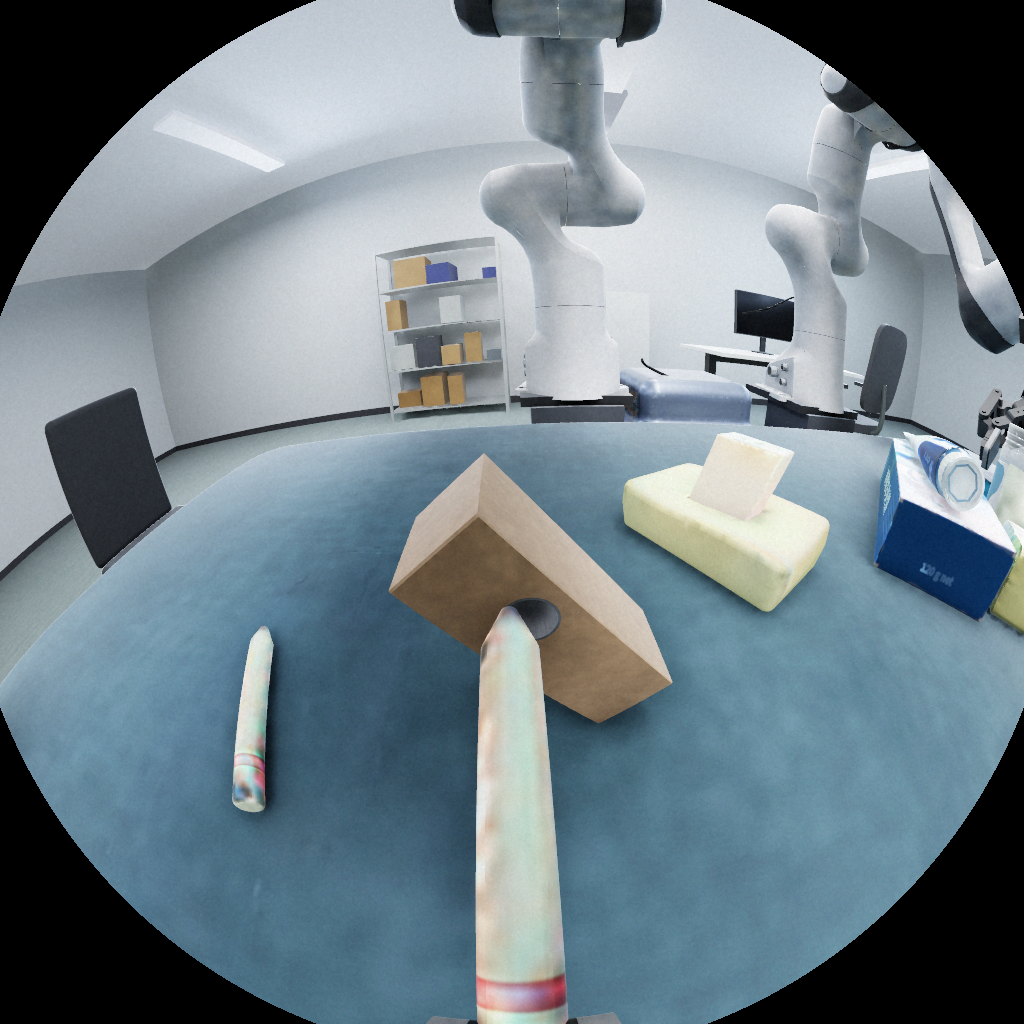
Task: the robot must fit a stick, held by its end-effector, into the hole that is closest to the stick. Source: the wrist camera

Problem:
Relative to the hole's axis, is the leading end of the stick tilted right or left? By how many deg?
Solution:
1° right

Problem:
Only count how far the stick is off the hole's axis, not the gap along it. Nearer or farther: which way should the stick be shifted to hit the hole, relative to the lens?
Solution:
Farther

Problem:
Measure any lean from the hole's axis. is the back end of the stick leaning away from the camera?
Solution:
yes

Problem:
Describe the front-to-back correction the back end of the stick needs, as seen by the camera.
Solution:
Leaning toward the camera

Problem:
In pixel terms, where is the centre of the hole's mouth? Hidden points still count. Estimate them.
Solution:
[529, 620]

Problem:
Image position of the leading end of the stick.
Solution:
[508, 610]

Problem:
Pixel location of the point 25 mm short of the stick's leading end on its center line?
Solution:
[511, 710]

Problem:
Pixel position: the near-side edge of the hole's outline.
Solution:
[528, 599]

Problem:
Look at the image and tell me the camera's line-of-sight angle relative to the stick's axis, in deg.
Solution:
48

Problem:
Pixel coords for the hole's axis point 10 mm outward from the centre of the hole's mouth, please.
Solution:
[532, 652]

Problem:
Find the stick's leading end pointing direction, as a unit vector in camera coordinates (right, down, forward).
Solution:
[-0.03, -0.55, 0.84]

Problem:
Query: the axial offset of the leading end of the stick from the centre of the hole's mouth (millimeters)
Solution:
2.2

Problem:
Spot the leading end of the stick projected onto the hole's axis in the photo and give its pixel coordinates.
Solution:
[530, 627]

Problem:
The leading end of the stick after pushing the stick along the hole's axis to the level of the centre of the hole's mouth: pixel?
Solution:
[508, 604]

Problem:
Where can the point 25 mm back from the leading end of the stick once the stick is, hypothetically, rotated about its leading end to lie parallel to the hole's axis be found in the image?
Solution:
[512, 704]
